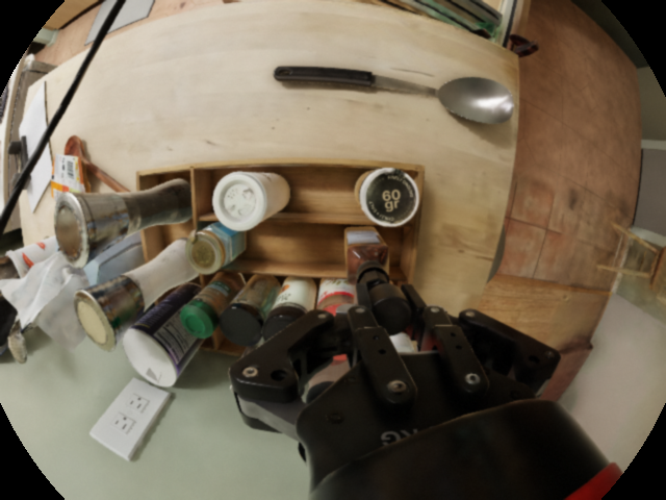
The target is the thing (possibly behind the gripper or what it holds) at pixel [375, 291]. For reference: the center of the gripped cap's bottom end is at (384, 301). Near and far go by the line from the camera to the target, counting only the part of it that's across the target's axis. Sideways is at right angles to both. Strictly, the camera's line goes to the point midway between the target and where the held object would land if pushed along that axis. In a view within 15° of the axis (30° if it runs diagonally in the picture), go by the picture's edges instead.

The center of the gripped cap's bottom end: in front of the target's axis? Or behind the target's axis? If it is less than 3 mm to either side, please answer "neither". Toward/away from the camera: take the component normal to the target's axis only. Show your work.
Leading end at (384, 301), target at (375, 291)
Gap along the axis ≈ 21.4 mm
Pushed straight on, it lands at (379, 287)
Its miss has a component of 2.7 px toward the viewer
Scale that way ≈ 1.23 px/mm
Offset = 2.7 / 1.23 = 2.2 mm
So: neither

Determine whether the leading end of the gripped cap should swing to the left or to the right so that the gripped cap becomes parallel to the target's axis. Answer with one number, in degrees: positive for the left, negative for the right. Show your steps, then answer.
Leading end at (384, 301)
20 mm back along its center line: (390, 317)
If it were straight, that would be at (390, 318)
The difference has a component of 0.3 px to the right
At about 1.75 px/mm, that's 0.3 / 1.75 = 0.2 mm
Its tail end leans asin(0.2 / 20) = 1° that way, so its leading end points to the left
So: -1

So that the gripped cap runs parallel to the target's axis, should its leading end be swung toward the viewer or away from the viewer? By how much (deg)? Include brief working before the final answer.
If it were straight, the gripped cap would be seen about 30° from end-on
It's seen about 30° from end-on
Its tail end leans 30 - 30 = 0°
So: 0°

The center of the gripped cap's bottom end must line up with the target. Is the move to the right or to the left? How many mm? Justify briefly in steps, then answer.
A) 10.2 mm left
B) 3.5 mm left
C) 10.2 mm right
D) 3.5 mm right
Leading end at (384, 301), target at (375, 291)
Gap along the axis ≈ 21.4 mm
Pushed straight on, it lands at (379, 287)
Its miss has a component of 4.8 px to the right
Scale that way ≈ 1.39 px/mm
Offset = 4.8 / 1.39 = 3.5 mm
So: B
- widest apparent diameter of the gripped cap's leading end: 40 px
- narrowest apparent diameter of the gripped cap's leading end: 35 px
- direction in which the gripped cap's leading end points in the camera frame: [0.02, -0.27, 0.96]
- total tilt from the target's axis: 1°
